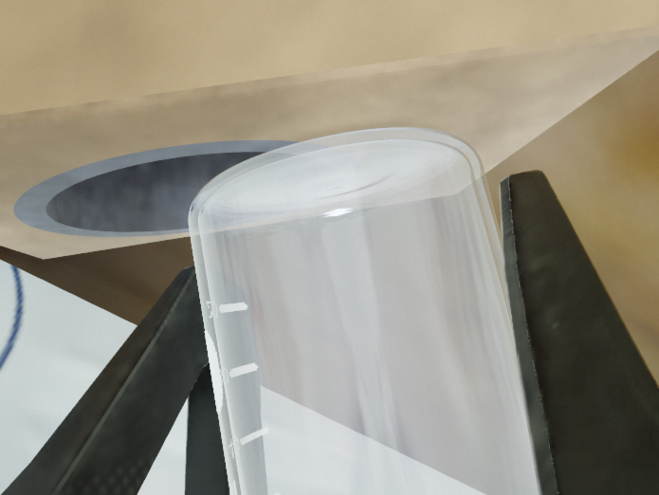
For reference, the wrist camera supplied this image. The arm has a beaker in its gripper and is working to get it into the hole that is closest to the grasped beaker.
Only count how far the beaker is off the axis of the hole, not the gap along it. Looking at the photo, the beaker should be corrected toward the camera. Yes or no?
No
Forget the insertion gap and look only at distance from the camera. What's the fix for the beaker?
Move it away from the camera.
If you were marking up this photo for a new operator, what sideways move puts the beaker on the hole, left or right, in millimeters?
Left, 19.7 mm
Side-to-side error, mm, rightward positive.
19.7 mm
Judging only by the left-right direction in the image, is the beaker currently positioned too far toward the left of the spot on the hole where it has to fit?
No
